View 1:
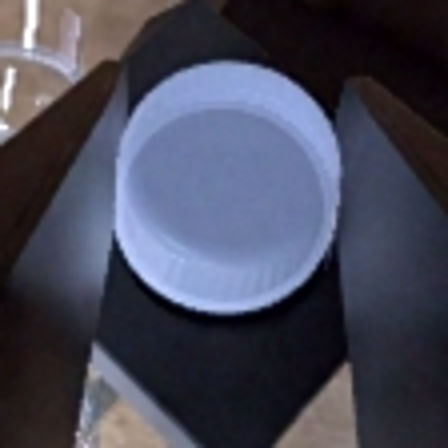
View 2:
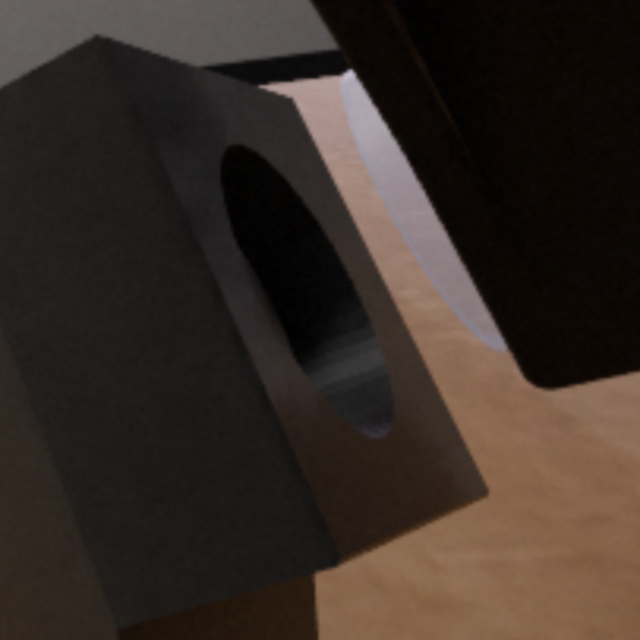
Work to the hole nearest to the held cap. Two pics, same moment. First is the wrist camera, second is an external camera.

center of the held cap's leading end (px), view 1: [223, 200]
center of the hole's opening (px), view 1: [226, 218]
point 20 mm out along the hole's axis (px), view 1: [237, 161]
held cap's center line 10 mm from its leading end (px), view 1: [229, 170]
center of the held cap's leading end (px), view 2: [426, 206]
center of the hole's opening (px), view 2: [308, 285]
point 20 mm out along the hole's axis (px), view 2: [521, 199]
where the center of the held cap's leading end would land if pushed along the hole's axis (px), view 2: [294, 260]
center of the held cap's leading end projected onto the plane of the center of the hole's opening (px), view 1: [217, 234]

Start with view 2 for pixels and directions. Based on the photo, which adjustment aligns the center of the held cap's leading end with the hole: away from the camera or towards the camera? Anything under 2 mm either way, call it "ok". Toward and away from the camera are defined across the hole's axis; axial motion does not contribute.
ok

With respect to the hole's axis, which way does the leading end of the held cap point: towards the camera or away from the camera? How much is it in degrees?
0 degrees

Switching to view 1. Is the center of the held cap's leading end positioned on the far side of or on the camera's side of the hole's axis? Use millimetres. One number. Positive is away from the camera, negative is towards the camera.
-2

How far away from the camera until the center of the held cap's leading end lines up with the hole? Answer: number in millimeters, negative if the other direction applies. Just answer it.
2
